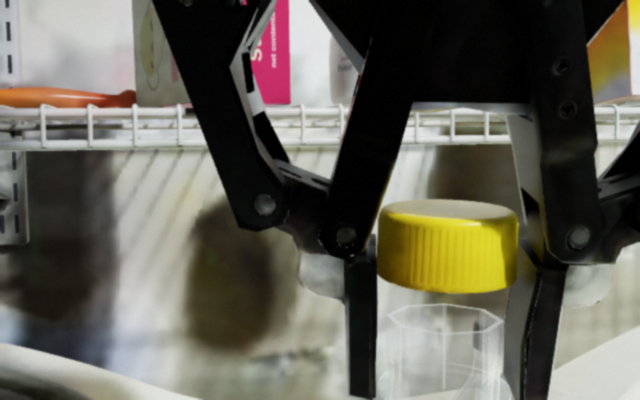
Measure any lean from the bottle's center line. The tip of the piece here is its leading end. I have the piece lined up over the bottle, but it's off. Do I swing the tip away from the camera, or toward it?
Toward the camera.
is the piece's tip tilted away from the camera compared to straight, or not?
yes
